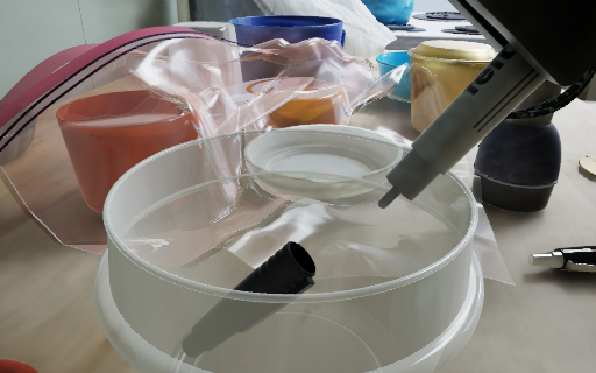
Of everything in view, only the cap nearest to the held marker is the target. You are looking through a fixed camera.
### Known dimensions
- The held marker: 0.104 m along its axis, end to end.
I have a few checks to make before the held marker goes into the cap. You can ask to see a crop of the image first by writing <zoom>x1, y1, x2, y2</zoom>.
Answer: <zoom>220, 53, 540, 373</zoom>
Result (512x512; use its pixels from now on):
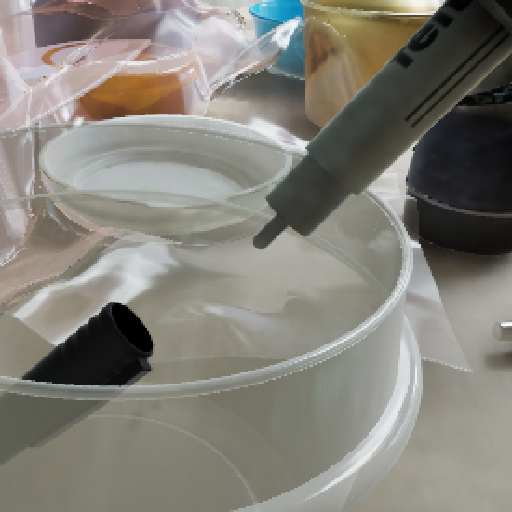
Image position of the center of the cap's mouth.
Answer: (132, 327)
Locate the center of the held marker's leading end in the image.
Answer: (254, 247)
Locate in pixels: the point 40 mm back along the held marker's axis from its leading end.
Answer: (450, 54)
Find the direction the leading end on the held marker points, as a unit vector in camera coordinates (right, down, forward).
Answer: [-0.64, 0.70, 0.32]
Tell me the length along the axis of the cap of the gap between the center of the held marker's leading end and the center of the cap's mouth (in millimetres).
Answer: 28.4 mm
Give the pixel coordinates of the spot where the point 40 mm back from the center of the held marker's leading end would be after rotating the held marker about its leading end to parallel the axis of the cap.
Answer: (470, 76)
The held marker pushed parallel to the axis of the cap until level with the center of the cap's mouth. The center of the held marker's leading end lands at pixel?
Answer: (127, 348)
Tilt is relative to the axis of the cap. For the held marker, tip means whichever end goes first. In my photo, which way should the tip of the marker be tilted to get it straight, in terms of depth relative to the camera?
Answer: Toward the camera
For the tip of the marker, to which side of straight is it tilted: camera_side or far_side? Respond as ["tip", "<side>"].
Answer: ["tip", "far_side"]
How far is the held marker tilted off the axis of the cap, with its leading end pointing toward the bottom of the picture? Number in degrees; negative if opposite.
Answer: 6
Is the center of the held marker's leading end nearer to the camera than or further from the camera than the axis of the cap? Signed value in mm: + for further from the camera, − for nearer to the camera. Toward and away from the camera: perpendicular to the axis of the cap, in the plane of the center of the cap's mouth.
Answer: -7.4
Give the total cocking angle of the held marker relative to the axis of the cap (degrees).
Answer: 7 degrees
